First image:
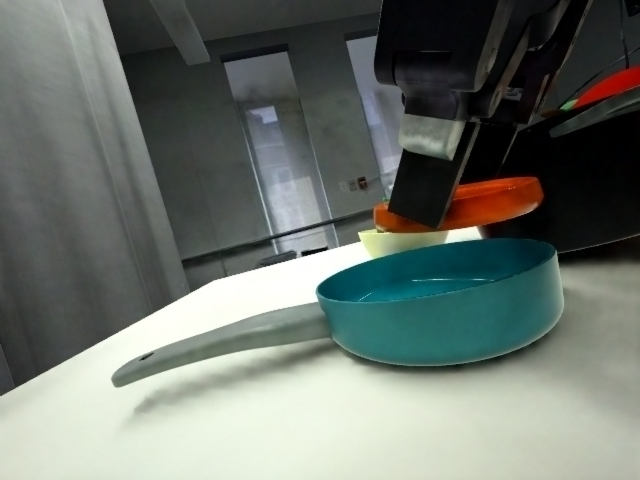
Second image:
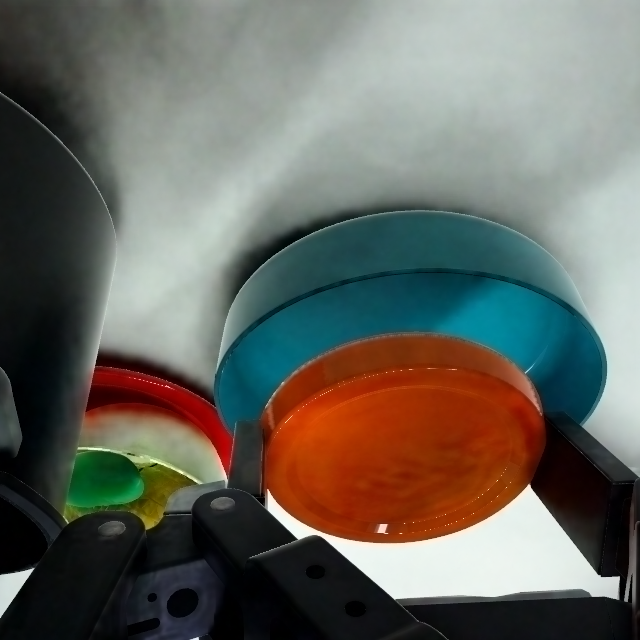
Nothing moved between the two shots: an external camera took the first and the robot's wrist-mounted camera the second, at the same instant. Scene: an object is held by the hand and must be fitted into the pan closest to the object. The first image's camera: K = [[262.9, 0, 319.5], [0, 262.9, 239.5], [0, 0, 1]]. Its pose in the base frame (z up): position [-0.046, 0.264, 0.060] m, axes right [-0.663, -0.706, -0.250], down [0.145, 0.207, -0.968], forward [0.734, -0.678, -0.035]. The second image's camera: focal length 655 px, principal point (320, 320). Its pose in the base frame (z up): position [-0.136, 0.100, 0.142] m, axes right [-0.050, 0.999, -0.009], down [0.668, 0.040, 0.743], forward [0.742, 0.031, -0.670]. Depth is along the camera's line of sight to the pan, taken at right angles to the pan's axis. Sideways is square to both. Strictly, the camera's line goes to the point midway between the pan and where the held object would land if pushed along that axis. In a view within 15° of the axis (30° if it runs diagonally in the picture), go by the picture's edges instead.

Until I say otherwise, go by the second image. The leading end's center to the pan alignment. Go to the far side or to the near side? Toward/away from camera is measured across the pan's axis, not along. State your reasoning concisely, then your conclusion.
The second image: leading end at (396, 431), pan at (405, 404)
The first image: leading end at (449, 215), pan at (417, 264)
Let g be the gap along the axis, d the offset away from the second image's camera, and s the offset to the right in the second image
s ≈ -3.1 mm
In the second image it looks 6.8 mm out along the axis: 0.82 g + 0.57 d + 0.01 s = 6.8
In the first image it looks 20.0 mm across the axis (right is positive): -0.95 d - 0.3 s = 20.0
Solving: g = 22.3 mm, d = -20.1 mm
Answer: far side

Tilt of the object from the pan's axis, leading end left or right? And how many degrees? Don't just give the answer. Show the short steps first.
Leading end at (396, 431)
10 mm back along its center line: (402, 464)
If it were straight, that would be at (398, 466)
The difference has a component of 3.9 px right
At about 4.11 px/mm, that's 3.9 / 4.11 = 0.9 mm
Its back end leans asin(0.9 / 10) = 5° that way, so its leading end points left
Answer: 5° left

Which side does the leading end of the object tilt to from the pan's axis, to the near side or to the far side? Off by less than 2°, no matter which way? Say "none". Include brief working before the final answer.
If it were straight, the object would be seen about 58° from end-on
It's seen about 52° from end-on
Its back end leans 58 - 52 = 6° to the near side, so its leading end points to the far side
Answer: far side

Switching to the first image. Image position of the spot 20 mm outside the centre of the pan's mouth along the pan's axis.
(409, 228)

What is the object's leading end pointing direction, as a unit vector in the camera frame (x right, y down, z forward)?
[0.22, 0.96, 0.17]

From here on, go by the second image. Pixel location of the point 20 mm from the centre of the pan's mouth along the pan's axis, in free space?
(410, 463)

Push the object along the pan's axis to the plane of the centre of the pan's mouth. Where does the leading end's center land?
(390, 363)

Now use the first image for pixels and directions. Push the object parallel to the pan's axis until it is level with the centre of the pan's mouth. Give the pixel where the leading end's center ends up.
(459, 257)
